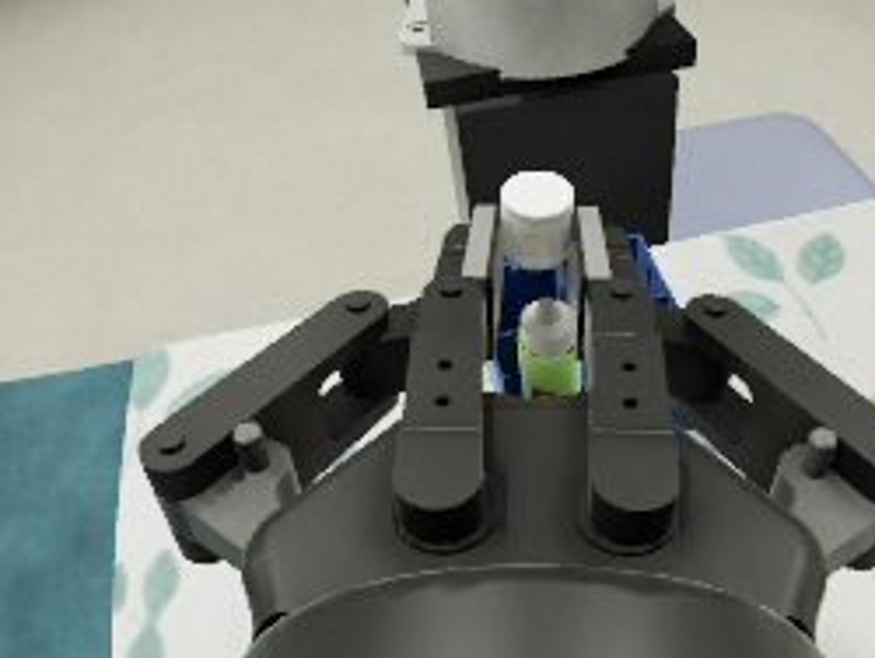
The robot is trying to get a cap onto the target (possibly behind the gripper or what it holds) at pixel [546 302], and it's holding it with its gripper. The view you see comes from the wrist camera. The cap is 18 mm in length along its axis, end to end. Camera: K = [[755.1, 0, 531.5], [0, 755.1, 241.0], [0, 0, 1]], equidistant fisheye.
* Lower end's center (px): (536, 246)
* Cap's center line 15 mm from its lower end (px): (537, 202)
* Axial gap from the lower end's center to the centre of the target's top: 16.0 mm
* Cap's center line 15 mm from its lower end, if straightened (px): (533, 201)
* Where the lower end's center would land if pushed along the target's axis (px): (539, 289)
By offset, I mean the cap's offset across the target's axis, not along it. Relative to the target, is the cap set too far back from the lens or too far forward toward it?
Too far back from the lens, 5.0 mm.
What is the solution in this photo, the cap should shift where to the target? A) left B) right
B
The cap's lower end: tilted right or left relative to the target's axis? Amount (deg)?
Left, 4°
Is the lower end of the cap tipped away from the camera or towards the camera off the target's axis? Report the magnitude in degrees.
Away, 1°
